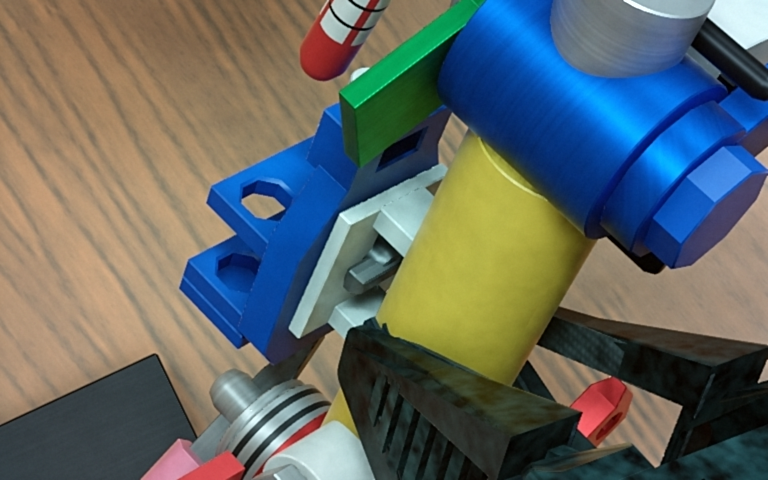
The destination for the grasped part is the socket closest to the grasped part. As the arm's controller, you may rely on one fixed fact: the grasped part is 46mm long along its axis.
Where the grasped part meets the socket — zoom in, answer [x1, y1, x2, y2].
[130, 0, 430, 300]
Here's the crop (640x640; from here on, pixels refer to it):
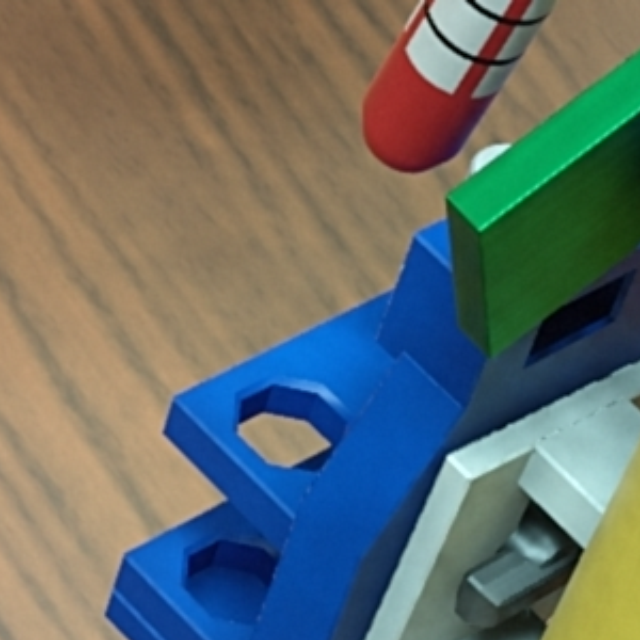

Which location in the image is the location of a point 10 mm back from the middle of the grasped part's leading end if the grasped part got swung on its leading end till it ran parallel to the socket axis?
[433, 50]

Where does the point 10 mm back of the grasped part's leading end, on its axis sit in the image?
[447, 66]

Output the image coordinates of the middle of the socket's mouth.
[294, 423]

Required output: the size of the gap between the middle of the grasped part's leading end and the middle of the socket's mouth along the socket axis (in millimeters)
34

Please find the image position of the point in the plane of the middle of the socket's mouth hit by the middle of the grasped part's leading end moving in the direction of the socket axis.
[295, 424]

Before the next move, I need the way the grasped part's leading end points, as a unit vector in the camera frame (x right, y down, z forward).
[-0.40, 0.52, 0.75]

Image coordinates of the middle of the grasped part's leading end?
[400, 141]

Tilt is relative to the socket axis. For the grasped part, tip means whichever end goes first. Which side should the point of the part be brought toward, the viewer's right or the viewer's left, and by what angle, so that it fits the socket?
The viewer's right, 8.3°

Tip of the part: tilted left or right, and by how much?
Left by 8.3°

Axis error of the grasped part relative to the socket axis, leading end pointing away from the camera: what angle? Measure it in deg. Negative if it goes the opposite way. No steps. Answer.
6.2

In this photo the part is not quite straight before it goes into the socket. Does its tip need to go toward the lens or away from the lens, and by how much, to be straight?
Toward the lens, 6.2°
